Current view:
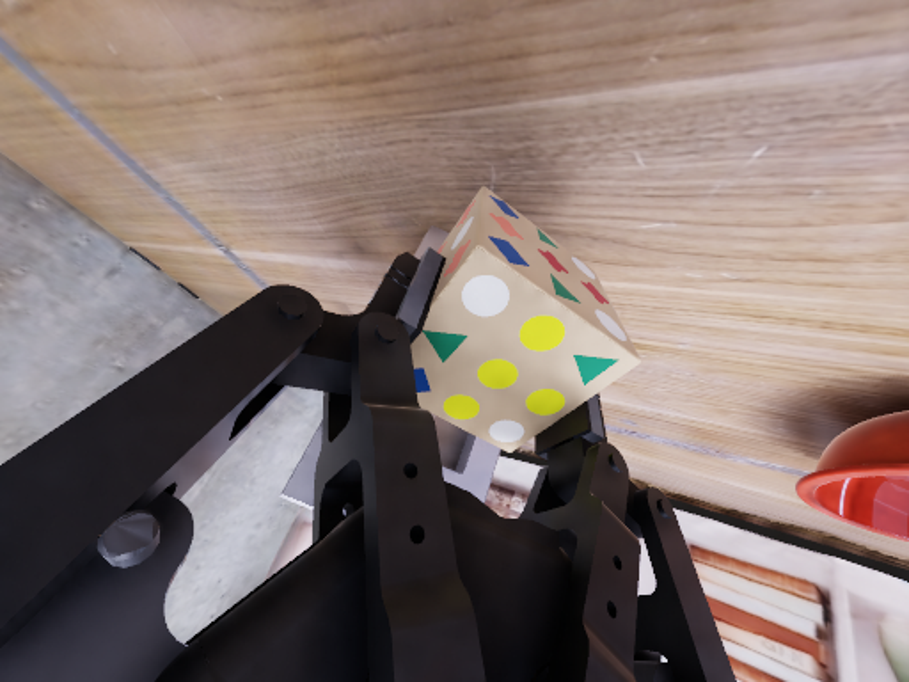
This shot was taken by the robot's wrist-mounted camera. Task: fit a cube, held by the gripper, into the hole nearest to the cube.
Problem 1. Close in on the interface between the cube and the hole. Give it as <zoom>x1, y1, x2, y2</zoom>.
<zoom>330, 240, 640, 550</zoom>
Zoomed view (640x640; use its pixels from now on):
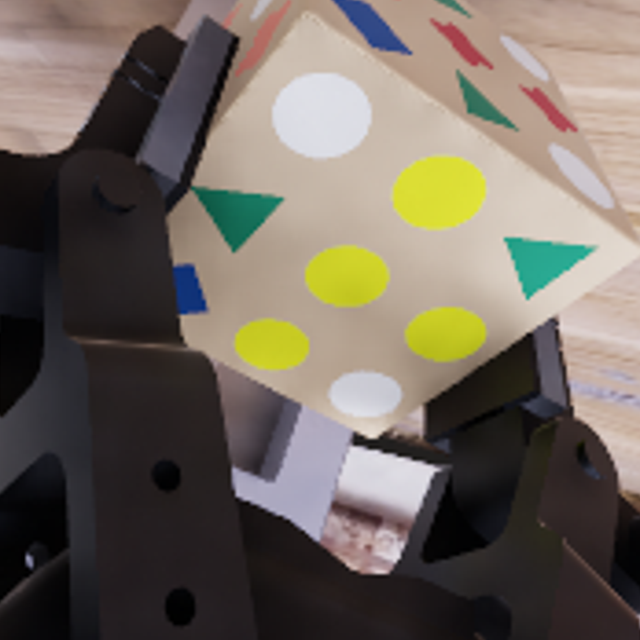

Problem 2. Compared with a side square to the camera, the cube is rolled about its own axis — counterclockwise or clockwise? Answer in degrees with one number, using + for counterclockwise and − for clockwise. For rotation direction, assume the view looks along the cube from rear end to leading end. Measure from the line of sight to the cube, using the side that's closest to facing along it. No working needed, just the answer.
23

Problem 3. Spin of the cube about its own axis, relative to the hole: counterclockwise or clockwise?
counterclockwise

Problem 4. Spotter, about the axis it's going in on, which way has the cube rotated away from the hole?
Counterclockwise

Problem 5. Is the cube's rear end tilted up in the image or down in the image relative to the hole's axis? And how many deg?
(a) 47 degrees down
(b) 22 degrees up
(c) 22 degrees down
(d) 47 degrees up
b

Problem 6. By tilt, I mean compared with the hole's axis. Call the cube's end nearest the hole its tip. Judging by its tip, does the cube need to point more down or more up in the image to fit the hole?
up

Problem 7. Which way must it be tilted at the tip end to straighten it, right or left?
right

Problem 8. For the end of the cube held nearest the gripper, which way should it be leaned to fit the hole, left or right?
left

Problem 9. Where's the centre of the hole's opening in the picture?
(207,319)

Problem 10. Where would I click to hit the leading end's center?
(254,261)

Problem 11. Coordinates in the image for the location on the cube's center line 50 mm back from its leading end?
(432,75)

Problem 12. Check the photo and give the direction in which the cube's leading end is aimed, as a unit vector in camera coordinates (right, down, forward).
[-0.56, 0.63, 0.54]

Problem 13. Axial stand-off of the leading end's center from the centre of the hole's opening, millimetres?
Hard to tell at this size: roughly 35 to 55 mm. A closer look would help.

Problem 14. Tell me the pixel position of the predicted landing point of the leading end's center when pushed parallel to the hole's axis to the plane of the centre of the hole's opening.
(211,319)
